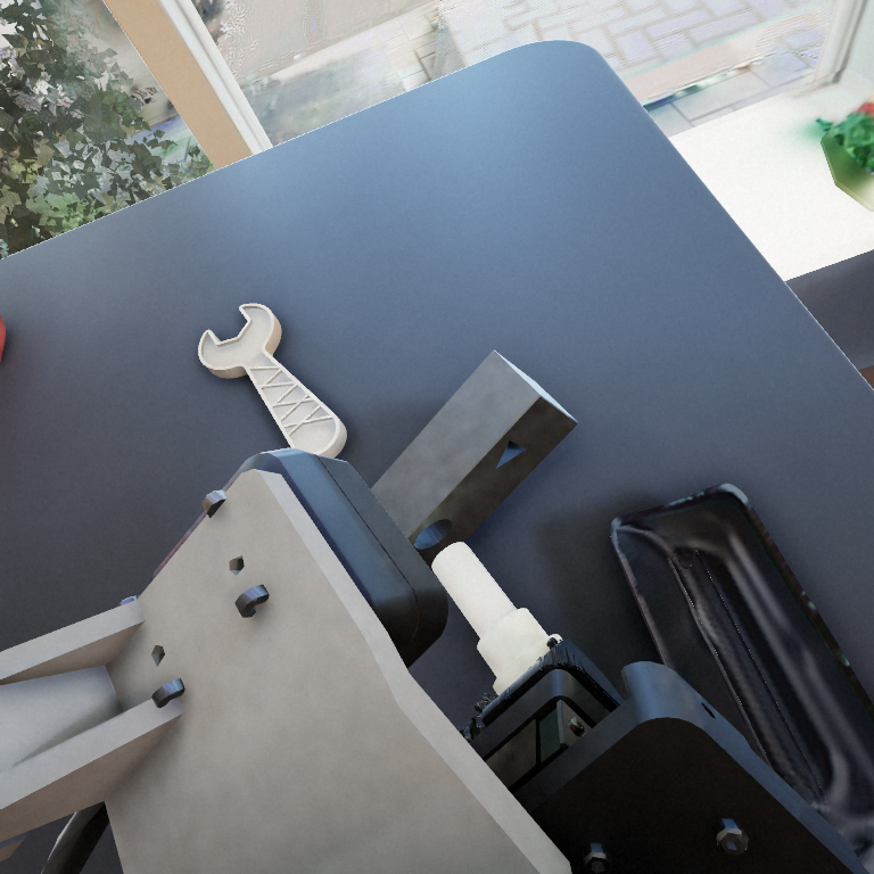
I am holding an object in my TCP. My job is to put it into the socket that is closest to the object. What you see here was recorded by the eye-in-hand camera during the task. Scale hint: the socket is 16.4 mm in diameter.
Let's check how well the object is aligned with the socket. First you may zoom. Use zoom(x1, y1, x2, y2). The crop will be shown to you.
zoom(390, 490, 610, 710)
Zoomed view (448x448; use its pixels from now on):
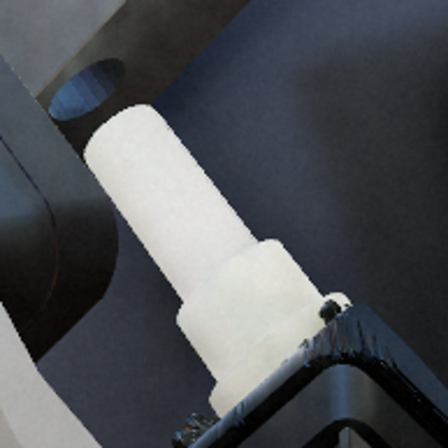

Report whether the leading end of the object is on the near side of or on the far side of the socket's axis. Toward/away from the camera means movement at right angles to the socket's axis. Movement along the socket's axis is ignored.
Near side

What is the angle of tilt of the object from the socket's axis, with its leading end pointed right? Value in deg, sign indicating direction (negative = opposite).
-1

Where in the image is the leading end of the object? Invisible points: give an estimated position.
(117,131)

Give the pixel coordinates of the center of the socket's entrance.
(88,89)

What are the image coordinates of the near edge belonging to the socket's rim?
(76,73)

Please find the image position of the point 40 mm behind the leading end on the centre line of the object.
(258,323)

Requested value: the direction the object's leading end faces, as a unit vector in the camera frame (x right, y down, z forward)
[-0.55, -0.65, 0.53]

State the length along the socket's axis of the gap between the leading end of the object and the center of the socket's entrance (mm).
11 mm

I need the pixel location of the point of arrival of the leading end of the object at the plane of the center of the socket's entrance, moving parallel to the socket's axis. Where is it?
(85,85)

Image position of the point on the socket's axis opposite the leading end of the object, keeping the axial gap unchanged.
(120,135)

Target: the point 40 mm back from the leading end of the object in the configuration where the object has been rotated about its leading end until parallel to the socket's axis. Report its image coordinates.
(254,326)

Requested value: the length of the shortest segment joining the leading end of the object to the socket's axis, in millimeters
2 mm
